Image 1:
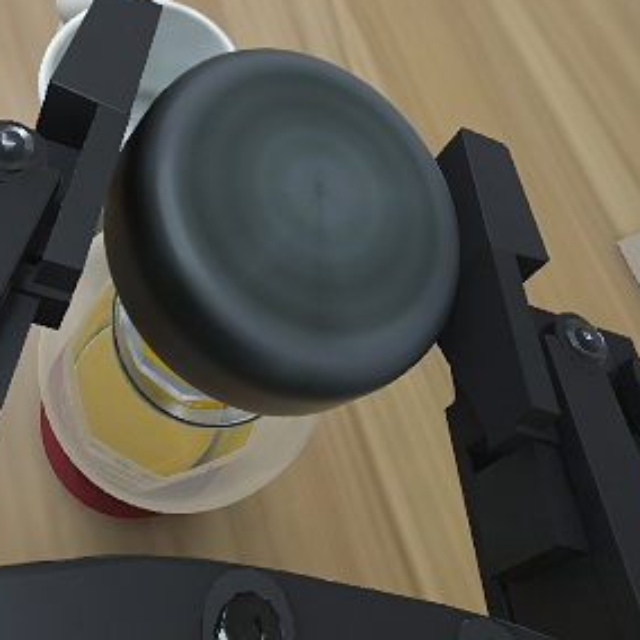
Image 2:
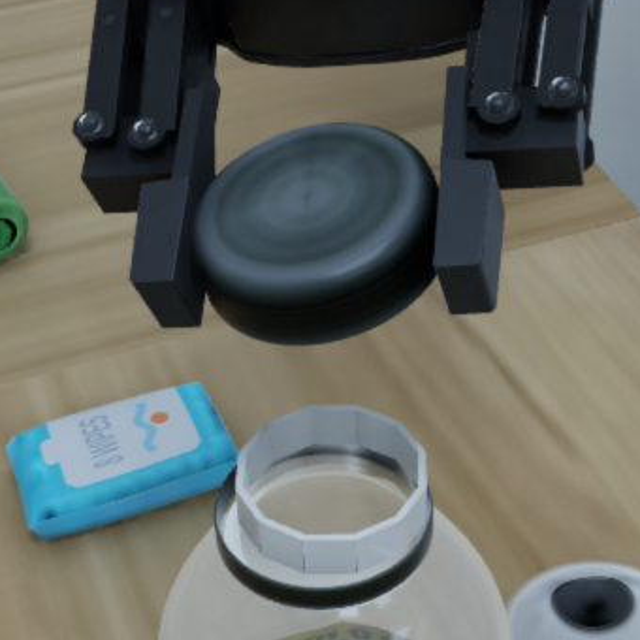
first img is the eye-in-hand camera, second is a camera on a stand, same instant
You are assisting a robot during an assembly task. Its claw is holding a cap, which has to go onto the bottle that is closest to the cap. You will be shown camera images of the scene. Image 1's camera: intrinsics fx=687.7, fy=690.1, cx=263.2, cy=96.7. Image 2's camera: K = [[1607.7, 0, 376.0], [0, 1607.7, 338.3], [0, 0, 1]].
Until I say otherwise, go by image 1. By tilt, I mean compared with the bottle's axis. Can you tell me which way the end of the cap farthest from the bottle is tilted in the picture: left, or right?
Right
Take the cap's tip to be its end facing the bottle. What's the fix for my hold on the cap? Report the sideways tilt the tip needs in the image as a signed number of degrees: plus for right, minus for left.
13°
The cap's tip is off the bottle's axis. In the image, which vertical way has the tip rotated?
Down
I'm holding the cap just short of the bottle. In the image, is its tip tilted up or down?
Down
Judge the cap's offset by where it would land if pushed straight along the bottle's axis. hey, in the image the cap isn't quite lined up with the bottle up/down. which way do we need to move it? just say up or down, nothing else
up
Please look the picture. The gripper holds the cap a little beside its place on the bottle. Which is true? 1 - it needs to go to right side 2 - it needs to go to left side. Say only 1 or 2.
1
